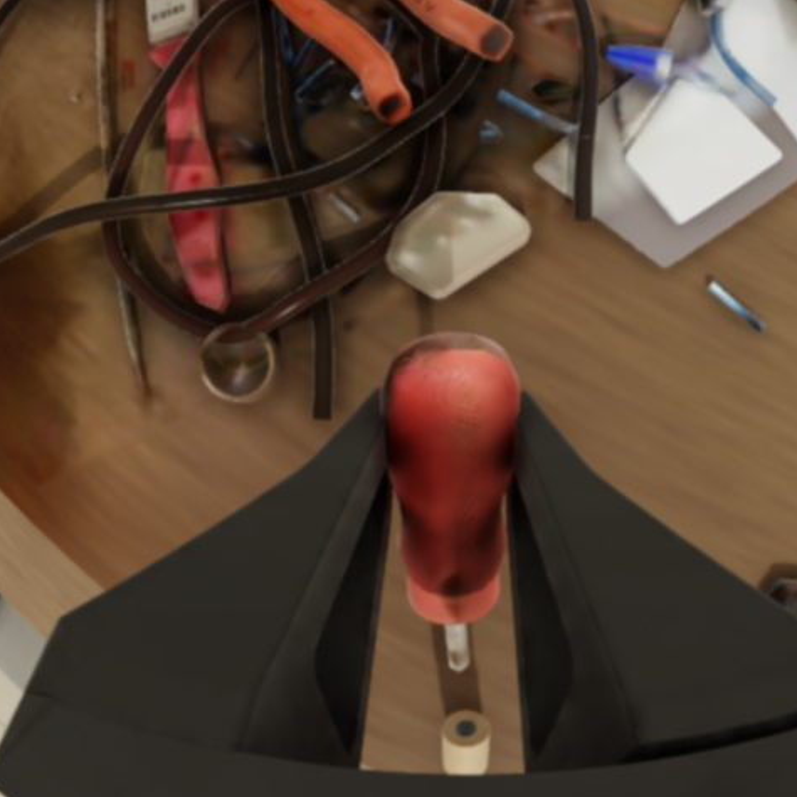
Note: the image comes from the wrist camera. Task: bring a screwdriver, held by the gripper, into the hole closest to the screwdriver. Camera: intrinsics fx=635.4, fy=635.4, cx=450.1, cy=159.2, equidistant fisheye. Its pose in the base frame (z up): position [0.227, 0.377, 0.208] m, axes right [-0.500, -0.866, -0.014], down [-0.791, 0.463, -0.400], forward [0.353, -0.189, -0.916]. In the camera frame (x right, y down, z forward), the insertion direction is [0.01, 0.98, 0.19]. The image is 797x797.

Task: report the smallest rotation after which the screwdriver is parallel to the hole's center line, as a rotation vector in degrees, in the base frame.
[2, 3, -1]
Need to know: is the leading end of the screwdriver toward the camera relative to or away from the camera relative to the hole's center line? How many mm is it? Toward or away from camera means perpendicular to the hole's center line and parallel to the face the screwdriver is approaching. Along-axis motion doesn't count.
Away, 5.4 mm
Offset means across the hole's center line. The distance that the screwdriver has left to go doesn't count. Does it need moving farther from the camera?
No.
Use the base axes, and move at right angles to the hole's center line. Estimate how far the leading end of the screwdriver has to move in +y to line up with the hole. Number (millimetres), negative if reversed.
0.1
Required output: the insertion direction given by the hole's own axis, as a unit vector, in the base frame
[-0.71, 0.41, -0.57]
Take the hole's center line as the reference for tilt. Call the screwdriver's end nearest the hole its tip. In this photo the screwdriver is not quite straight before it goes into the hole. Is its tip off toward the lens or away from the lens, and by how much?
Away from the lens, 4°
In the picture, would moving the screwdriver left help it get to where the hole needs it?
No
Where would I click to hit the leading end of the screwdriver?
[459, 668]
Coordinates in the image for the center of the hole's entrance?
[466, 728]
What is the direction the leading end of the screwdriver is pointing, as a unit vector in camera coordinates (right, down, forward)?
[0.02, 0.97, 0.26]
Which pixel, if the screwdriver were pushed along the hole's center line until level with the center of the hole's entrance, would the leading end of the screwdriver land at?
[459, 712]
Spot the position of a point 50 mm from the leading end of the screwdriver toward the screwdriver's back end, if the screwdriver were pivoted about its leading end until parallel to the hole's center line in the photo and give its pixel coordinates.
[459, 534]
